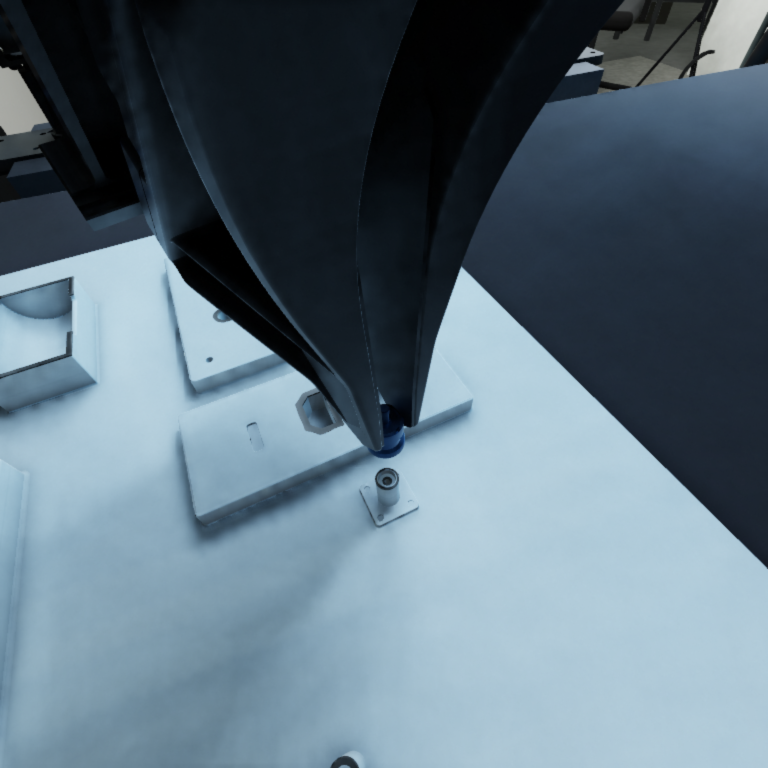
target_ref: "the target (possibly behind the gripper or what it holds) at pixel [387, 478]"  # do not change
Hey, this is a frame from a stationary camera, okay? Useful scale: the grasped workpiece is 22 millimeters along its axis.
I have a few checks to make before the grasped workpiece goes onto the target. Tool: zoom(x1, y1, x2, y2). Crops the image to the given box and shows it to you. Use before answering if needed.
zoom(310, 370, 450, 510)
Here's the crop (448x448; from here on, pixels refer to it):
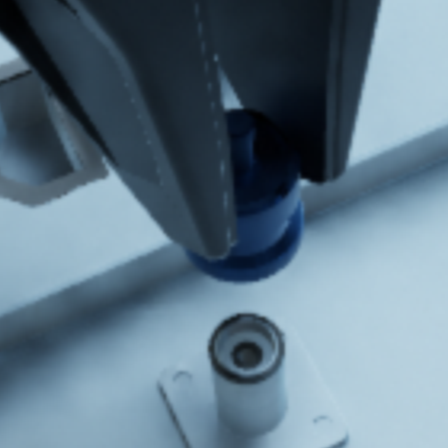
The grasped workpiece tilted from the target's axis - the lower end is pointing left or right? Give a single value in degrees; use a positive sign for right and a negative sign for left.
-1
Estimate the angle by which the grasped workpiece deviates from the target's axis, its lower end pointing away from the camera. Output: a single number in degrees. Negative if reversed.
3
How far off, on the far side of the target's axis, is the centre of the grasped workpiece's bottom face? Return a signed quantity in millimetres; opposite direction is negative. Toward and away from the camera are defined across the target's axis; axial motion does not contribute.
10.3
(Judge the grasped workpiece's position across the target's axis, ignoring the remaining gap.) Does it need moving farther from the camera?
No.
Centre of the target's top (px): (246, 346)
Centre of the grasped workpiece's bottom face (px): (241, 228)
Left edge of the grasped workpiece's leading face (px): (178, 233)
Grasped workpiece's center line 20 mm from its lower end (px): (236, 130)
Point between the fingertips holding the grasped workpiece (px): (265, 205)
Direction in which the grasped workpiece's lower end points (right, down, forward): [0.03, 0.59, 0.81]
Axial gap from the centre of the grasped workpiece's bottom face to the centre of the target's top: 7.6 mm
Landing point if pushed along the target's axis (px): (244, 262)
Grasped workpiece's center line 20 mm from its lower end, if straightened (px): (232, 122)
